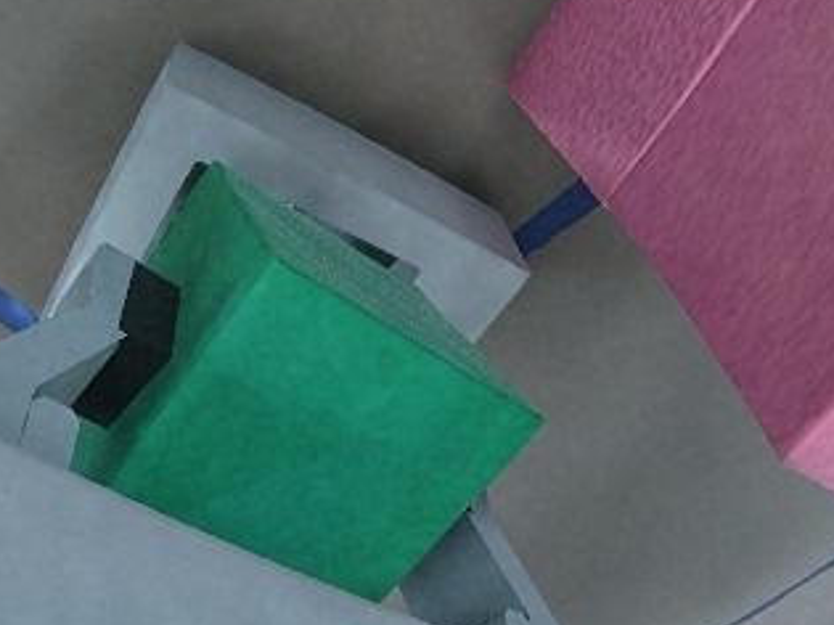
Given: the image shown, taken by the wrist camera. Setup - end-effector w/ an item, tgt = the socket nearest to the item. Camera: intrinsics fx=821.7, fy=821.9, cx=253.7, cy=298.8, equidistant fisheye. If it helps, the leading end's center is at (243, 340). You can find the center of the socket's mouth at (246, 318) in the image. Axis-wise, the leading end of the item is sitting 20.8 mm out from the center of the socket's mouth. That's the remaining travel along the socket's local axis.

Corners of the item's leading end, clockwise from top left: (214, 156), (421, 290), (267, 491), (63, 389)
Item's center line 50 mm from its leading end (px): (294, 500)
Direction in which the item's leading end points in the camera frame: [-0.15, -0.37, 0.92]
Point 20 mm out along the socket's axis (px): (246, 379)
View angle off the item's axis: 26 degrees
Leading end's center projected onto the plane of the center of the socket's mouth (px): (244, 278)
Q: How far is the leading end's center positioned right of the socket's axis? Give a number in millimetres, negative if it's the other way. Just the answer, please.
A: -0.6
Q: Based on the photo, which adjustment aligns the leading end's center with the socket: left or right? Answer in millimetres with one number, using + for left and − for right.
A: -0.6
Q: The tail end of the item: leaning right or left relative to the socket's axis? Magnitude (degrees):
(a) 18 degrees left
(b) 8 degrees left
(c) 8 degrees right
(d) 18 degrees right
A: c
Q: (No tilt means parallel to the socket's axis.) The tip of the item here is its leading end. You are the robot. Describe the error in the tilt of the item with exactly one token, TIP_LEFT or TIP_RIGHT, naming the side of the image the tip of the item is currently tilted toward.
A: TIP_LEFT
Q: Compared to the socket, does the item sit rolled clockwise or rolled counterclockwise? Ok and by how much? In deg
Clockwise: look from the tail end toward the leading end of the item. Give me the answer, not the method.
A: Clockwise, 7 degrees
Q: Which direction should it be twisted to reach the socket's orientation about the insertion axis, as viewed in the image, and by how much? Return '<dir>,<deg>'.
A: counterclockwise,7
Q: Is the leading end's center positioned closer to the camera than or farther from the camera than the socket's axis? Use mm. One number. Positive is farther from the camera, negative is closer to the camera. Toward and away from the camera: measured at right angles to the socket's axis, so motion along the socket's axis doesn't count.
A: -10.1
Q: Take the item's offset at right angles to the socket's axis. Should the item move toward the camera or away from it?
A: away
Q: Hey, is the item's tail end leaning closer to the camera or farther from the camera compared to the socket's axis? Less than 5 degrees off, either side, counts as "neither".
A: Closer
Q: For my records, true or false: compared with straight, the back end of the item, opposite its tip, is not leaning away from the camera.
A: True
